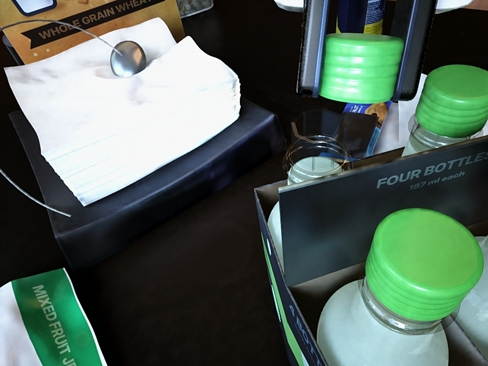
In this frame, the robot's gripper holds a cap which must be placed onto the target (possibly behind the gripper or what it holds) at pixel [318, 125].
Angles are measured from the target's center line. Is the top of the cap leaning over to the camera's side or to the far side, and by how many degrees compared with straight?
To the far side, 21.0 degrees.

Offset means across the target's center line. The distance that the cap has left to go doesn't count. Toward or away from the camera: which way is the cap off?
Away from the camera

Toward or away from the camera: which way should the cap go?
Toward the camera

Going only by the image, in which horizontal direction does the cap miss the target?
Rightward

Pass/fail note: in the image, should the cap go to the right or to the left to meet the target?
To the left

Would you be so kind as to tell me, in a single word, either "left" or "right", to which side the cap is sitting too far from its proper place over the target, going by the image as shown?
right

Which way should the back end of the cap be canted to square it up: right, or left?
It should be canted left.

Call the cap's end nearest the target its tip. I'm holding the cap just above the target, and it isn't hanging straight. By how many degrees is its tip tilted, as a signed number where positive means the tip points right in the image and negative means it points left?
-3.4°
